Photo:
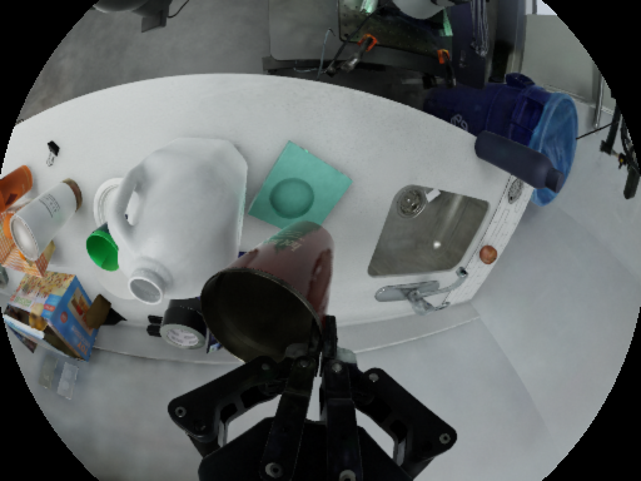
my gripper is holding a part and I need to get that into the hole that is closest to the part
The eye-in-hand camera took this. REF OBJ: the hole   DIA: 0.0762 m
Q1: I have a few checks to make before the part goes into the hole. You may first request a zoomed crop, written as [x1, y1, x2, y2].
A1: [170, 90, 450, 370]
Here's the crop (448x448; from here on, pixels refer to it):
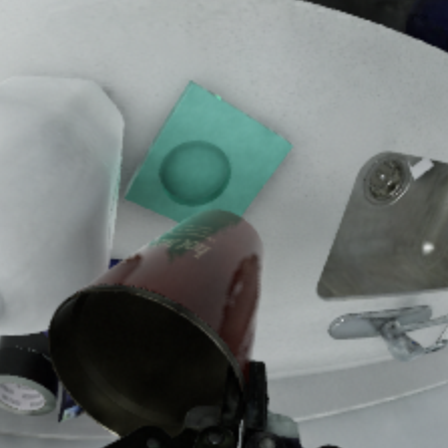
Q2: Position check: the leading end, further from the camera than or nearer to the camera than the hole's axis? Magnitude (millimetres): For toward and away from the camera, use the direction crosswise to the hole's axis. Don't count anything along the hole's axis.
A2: Hard to tell from this view: somewhere between 3.0 mm nearer and 7.0 mm further. A closer look or another angle would help.
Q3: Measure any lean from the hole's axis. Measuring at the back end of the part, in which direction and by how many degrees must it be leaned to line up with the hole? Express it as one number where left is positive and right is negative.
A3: -19°
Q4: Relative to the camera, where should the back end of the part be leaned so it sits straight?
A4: Away from the camera
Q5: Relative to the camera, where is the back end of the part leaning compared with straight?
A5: Toward the camera
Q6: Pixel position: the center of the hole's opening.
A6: (195, 174)
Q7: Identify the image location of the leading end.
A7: (218, 254)
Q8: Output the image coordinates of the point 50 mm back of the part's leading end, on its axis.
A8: (199, 285)
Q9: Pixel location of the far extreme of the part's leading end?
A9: (225, 296)
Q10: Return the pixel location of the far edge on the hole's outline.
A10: (203, 204)
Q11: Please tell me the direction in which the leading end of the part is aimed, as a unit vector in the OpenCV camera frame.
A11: [0.18, -0.34, 0.92]
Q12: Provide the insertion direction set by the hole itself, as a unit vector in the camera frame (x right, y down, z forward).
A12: [-0.22, -0.58, 0.79]
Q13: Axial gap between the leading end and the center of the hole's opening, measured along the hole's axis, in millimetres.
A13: Hard to tell at this size: about 117 to 156 mm. A closer look would help.
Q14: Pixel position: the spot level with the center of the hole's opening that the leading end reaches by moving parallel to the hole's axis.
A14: (195, 173)
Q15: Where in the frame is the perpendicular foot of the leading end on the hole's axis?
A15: (218, 255)
